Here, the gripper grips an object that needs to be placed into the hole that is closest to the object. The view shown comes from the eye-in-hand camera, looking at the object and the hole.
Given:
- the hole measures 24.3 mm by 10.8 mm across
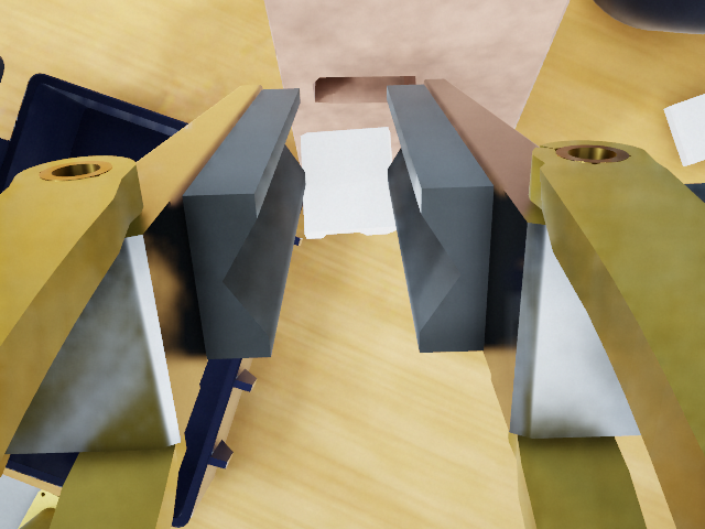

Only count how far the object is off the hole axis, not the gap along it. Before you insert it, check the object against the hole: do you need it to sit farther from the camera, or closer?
Farther
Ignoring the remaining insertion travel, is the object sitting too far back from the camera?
No.
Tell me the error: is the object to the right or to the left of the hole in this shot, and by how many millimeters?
To the left, 4 millimeters
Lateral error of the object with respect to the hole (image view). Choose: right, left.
Left
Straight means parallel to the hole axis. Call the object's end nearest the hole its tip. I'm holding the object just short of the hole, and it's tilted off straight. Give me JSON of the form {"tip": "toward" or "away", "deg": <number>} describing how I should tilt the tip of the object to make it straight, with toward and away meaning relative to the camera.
{"tip": "away", "deg": 7}
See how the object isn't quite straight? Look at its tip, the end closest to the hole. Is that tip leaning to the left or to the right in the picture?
Left
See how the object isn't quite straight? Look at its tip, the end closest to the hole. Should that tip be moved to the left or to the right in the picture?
Right
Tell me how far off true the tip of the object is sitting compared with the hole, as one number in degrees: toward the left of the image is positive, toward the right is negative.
3°
